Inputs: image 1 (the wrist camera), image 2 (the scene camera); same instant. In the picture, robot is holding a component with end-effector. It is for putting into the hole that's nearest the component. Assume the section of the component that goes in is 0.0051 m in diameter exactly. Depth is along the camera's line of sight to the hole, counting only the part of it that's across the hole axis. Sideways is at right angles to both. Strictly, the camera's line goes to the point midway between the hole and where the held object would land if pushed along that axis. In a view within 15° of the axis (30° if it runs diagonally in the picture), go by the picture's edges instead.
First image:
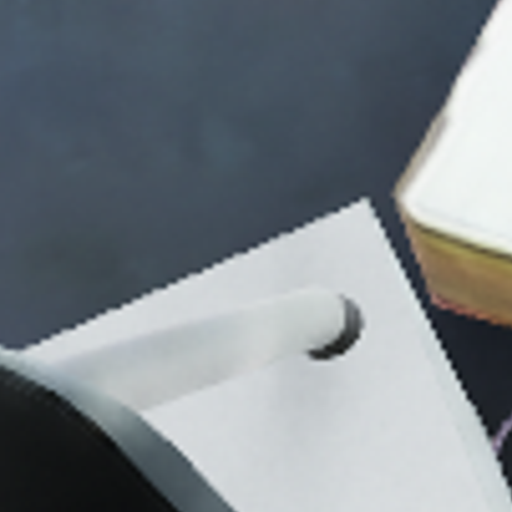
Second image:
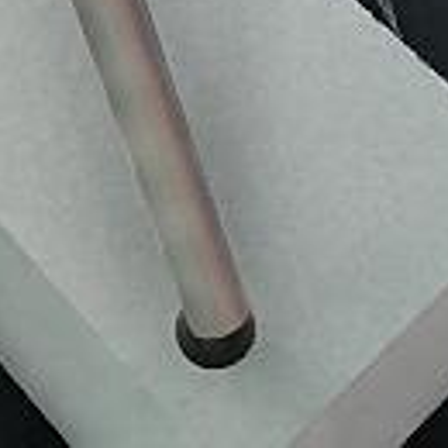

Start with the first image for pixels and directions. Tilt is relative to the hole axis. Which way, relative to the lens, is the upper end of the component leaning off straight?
Toward the lens
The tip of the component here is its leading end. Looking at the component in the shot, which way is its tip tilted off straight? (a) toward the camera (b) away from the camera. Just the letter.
b
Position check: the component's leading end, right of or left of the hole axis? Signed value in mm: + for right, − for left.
-0.4
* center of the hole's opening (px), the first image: (327, 326)
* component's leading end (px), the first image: (316, 316)
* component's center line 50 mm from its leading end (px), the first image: (214, 352)
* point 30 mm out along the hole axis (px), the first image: (224, 139)
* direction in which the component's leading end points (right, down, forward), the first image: [0.15, 0.03, 0.99]
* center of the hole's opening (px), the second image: (215, 329)
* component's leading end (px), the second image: (220, 316)
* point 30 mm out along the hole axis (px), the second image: (225, 155)
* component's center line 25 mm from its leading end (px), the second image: (125, 49)
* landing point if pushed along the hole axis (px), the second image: (219, 326)
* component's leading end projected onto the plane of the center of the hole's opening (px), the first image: (322, 328)
